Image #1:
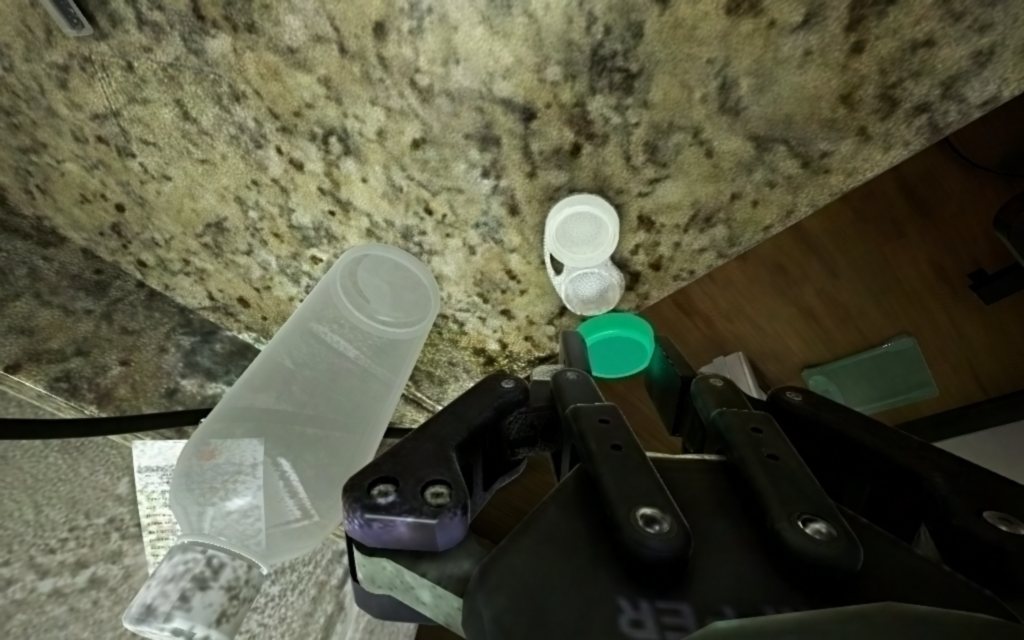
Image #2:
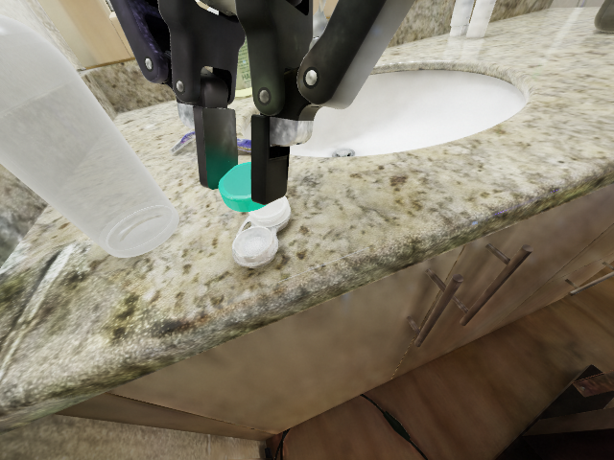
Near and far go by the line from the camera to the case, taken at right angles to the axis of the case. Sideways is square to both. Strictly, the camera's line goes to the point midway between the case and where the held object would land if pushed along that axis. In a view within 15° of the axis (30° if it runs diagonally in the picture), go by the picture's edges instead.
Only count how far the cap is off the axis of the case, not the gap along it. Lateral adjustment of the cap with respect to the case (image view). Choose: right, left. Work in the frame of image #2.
Left
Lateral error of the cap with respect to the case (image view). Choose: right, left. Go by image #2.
Right
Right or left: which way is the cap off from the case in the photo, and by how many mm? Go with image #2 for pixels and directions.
Right, 10.6 mm
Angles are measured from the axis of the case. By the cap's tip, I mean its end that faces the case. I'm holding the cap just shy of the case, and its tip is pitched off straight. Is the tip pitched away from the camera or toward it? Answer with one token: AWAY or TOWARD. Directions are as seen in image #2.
AWAY
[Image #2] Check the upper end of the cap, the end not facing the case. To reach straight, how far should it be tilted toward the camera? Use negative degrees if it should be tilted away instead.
-8°
